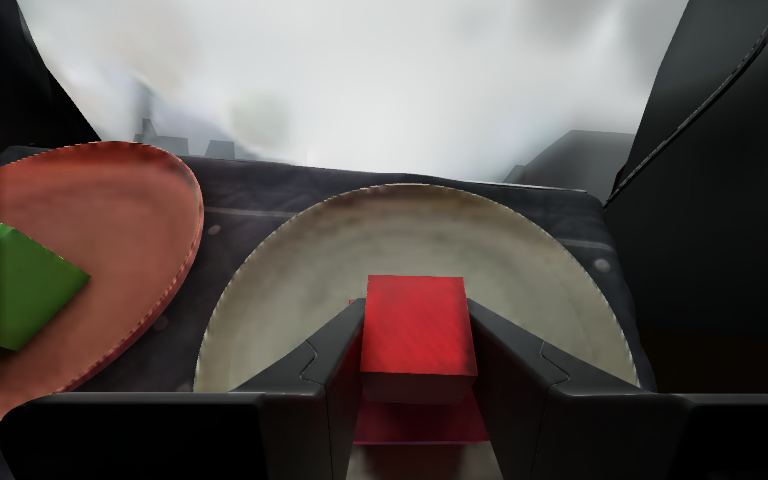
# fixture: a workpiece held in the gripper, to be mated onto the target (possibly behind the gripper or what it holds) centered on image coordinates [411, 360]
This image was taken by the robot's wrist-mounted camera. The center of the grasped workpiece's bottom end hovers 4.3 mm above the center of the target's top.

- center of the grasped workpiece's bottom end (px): x=411, y=358
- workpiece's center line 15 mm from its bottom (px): x=413, y=340
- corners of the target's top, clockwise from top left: x=348, y=297, x=469, y=295, x=493, y=441, x=339, y=442
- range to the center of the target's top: 12.3 cm
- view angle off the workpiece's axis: 21°
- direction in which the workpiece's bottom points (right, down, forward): [0.01, 0.66, 0.75]
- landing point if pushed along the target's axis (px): x=410, y=361
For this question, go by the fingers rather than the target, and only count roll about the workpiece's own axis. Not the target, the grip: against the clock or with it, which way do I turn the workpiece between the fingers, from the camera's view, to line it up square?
against
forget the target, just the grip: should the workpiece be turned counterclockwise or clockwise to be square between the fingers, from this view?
counterclockwise
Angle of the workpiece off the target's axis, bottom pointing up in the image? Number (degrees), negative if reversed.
-7
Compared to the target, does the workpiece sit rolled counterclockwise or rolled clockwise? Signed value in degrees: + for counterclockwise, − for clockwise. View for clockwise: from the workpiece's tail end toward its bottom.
-2
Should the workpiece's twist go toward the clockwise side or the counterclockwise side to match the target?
counterclockwise
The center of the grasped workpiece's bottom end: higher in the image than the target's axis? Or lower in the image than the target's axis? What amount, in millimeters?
0.3 mm lower
